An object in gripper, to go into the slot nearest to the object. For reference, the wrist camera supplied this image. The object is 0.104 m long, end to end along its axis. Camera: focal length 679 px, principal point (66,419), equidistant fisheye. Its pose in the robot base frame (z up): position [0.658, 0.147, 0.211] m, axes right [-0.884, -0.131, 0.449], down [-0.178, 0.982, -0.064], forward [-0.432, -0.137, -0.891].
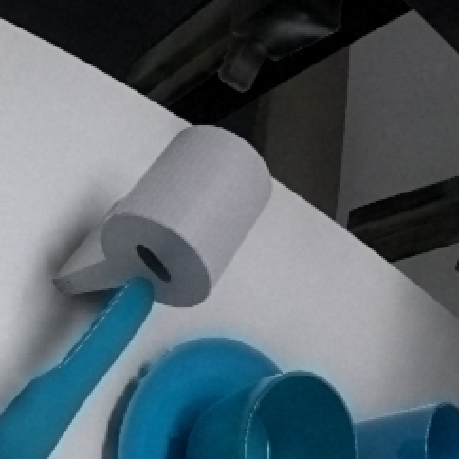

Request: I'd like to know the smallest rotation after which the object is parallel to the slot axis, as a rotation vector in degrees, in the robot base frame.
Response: [-9, 5, 5]

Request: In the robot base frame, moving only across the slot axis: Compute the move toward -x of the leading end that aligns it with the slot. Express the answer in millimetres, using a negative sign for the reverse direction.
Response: -3.6

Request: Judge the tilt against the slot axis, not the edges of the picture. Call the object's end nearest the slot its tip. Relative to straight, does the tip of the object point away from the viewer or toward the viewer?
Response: away

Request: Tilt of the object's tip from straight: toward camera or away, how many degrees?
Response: Away, 11°

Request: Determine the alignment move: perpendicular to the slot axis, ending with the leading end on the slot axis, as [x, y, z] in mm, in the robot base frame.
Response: [3.6, -2.0, 5.5]

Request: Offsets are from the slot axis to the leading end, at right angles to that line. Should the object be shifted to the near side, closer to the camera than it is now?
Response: Yes

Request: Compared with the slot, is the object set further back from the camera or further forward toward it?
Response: Further back

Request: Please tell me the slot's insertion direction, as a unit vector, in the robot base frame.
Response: [-0.48, -0.88, 0.00]

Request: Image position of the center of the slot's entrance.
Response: (153,263)

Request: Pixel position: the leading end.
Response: (149,282)

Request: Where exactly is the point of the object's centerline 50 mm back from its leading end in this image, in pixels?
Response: (62,395)

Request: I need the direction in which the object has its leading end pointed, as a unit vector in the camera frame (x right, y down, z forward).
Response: [0.51, -0.69, 0.50]

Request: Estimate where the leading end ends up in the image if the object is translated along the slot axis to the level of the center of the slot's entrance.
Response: (152,277)

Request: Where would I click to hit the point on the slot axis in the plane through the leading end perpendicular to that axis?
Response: (150,268)

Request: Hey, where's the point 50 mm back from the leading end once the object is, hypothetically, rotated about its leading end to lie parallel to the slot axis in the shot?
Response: (57,412)
